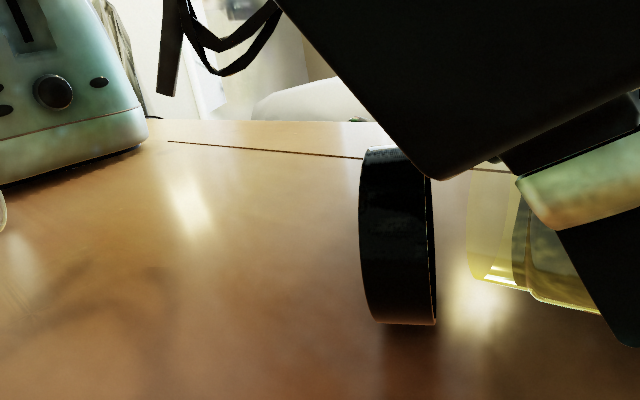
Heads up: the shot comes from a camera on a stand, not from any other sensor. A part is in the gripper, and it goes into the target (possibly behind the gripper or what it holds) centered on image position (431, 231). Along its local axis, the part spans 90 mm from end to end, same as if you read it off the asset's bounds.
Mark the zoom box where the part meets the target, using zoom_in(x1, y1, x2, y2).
zoom_in(270, 30, 640, 400)
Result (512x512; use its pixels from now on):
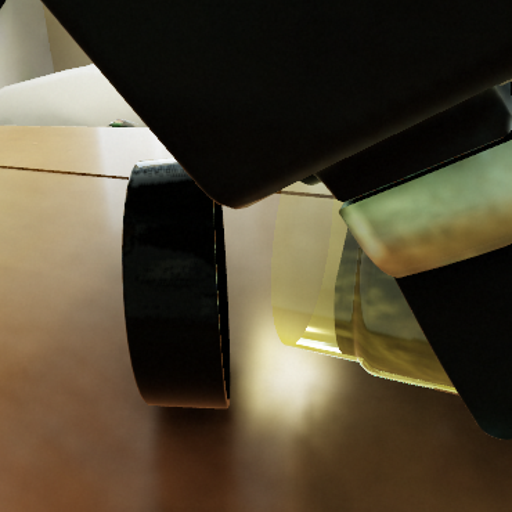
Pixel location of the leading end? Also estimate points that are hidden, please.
(306,237)
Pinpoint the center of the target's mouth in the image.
(222,278)
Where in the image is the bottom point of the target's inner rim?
(229,398)
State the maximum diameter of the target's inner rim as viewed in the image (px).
241
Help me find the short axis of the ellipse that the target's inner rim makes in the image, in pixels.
10
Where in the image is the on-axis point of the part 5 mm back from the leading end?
(336,240)
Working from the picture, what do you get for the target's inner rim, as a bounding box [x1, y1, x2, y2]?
[214, 160, 230, 401]
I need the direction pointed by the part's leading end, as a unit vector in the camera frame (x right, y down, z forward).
[-0.80, -0.11, 0.58]
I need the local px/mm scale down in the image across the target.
5.7
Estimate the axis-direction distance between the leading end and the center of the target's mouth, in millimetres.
14.7
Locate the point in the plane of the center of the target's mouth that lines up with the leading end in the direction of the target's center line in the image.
(222,241)
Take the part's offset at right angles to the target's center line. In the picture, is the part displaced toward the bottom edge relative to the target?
No
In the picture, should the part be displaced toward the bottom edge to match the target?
Yes
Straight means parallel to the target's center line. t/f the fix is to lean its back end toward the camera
false
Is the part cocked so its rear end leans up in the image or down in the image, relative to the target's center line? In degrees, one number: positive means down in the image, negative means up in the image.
10
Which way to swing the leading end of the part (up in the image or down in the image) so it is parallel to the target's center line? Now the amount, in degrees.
10° down
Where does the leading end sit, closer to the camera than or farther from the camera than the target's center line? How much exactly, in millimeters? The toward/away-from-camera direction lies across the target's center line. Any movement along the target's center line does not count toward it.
Hard to tell from this view: somewhere between 9.0 mm closer and 11.0 mm farther. A closer look or another angle would help.
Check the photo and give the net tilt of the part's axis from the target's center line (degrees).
21
